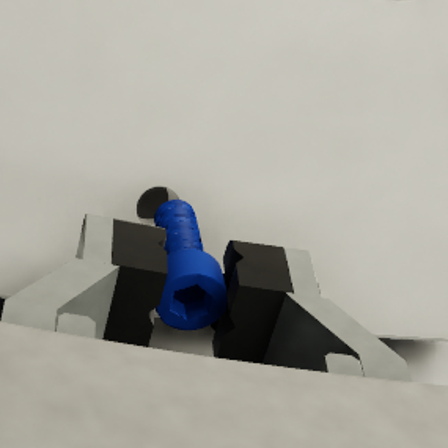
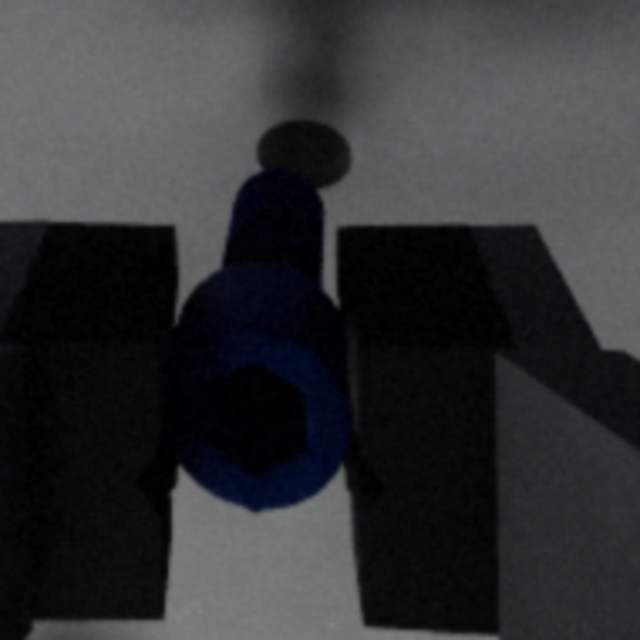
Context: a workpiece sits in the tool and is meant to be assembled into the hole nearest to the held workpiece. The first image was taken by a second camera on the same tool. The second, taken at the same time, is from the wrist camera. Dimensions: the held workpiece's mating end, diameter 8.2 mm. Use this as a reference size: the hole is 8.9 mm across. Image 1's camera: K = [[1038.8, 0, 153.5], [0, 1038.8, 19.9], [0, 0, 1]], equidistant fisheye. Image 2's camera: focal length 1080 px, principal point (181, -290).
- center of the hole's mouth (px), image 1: (158, 209)
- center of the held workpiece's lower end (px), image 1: (174, 217)
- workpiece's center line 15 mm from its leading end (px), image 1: (183, 260)
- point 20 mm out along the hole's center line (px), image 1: (176, 226)
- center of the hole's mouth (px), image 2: (304, 156)
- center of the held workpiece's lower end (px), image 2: (279, 209)
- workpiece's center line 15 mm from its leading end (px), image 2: (267, 304)
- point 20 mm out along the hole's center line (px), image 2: (299, 355)
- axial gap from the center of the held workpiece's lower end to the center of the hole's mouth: 6.5 mm
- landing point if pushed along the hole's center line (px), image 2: (281, 153)
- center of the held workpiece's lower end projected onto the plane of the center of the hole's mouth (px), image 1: (169, 211)
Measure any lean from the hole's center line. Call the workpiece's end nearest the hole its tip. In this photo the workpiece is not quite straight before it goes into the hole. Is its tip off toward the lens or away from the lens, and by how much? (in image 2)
Away from the lens, 23°
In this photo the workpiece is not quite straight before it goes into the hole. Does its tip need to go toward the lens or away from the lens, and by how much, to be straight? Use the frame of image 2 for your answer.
Toward the lens, 23°
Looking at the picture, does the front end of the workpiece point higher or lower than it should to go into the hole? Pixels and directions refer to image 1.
higher
